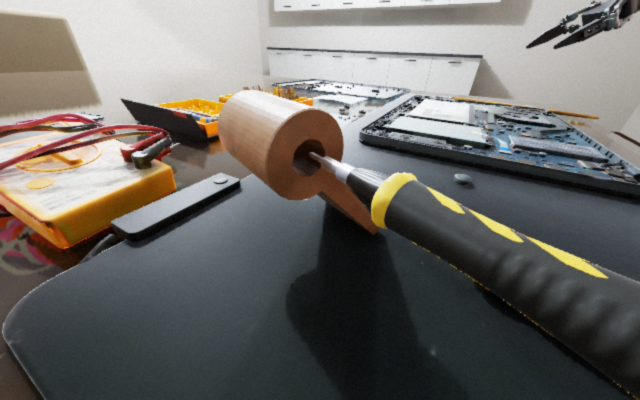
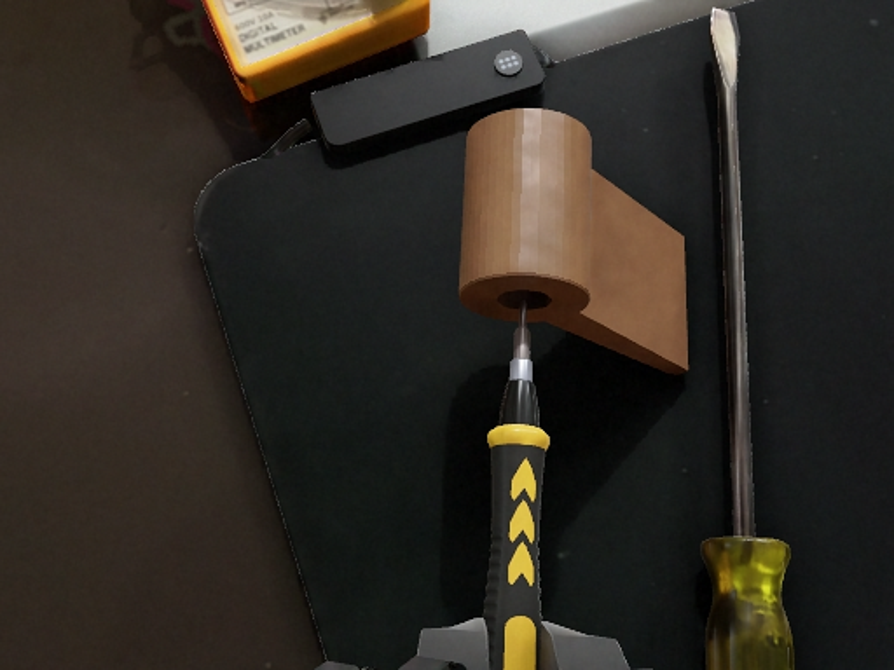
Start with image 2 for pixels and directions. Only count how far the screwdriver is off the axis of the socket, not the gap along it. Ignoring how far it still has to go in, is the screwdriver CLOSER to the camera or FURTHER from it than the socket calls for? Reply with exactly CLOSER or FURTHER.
CLOSER

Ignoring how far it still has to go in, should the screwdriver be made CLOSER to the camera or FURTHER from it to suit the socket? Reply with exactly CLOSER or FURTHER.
FURTHER
